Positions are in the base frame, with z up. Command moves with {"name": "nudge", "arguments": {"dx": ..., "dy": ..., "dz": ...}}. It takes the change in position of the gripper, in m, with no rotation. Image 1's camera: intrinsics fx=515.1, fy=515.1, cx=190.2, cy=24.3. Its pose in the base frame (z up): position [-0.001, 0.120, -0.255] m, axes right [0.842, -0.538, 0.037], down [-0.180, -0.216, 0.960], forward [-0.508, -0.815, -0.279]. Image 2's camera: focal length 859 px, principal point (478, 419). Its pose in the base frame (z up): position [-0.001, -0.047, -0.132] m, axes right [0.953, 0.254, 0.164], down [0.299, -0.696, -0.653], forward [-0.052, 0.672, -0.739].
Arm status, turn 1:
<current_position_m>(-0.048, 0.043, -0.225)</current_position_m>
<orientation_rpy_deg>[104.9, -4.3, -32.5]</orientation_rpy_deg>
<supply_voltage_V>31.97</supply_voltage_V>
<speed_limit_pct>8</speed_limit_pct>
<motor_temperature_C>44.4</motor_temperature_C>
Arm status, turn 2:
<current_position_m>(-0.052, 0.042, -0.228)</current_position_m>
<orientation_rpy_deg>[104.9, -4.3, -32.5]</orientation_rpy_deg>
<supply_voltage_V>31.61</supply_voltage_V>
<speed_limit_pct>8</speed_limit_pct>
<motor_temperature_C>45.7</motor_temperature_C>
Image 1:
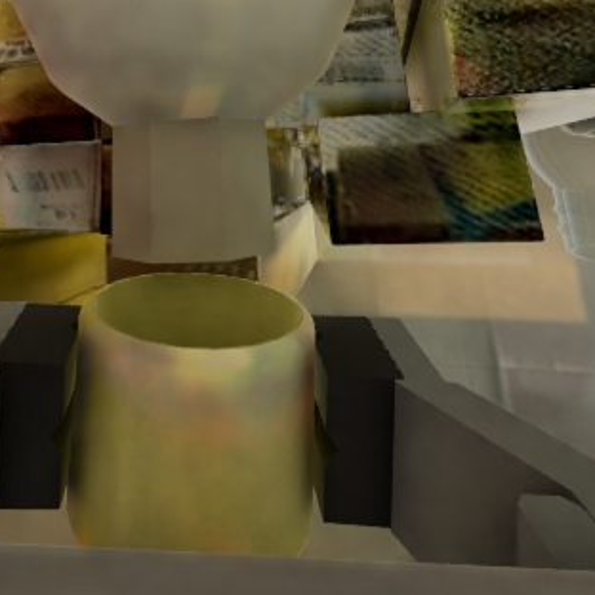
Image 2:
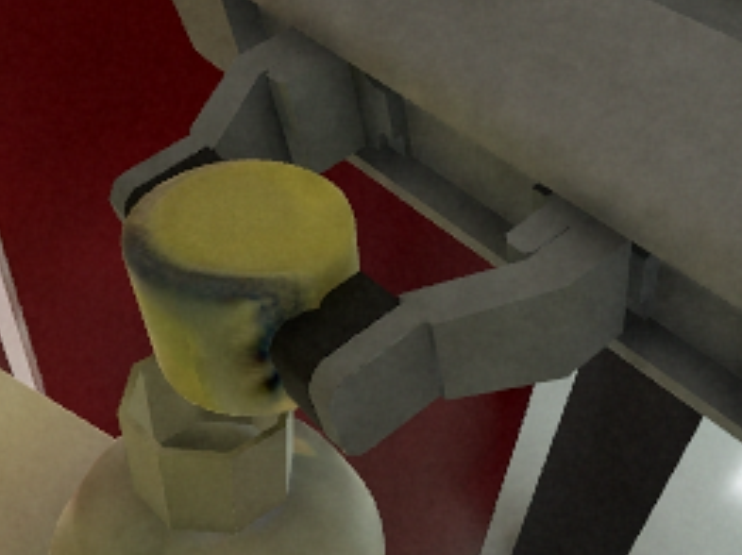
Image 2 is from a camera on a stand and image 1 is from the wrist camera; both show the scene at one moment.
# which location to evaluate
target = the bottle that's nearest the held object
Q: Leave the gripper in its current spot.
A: {"name": "nudge", "arguments": {"dx": 0.000, "dy": 0.000, "dz": 0.000}}
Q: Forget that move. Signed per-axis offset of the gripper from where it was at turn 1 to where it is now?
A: (-0.004, -0.001, -0.003)
